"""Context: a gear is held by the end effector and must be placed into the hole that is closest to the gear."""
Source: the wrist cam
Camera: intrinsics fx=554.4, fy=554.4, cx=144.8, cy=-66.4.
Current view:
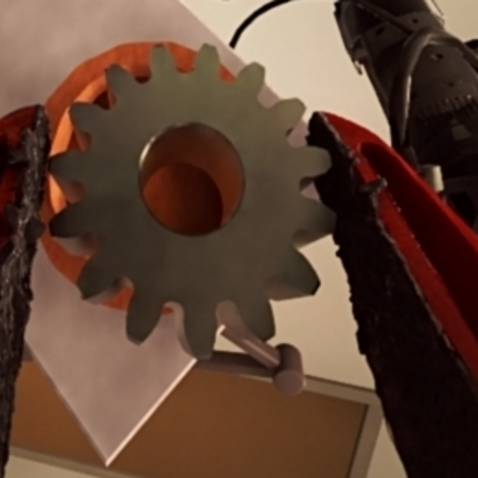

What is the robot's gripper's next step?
Tilt the gear's back end 3.6° left and 9.8° down in the image, pivoting on its leading end. Shift the gear 7 mm left and 8 mm up in the image. Then slide it straight in.
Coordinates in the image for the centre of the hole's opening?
x=150, y=165
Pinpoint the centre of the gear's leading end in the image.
x=181, y=206
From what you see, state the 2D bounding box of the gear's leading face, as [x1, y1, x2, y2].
[66, 93, 298, 351]
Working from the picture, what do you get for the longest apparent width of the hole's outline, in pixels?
221
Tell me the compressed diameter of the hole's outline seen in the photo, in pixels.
203
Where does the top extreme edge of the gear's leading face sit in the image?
x=177, y=92
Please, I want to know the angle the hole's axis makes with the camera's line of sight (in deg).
4.0
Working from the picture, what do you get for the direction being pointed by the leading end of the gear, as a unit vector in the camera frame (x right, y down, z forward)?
[0.00, 0.57, 0.82]
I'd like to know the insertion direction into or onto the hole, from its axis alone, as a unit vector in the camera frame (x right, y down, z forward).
[0.06, 0.42, 0.90]
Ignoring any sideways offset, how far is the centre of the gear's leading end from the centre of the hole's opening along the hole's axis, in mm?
Unclear when looking along the axis: roughly 5 to 19 mm. A side view would help.
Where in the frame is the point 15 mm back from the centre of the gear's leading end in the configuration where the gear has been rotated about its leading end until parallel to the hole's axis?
x=181, y=207
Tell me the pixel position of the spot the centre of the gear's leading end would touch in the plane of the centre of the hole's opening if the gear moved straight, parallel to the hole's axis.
x=182, y=204
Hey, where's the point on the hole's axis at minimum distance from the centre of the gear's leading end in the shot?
x=145, y=161
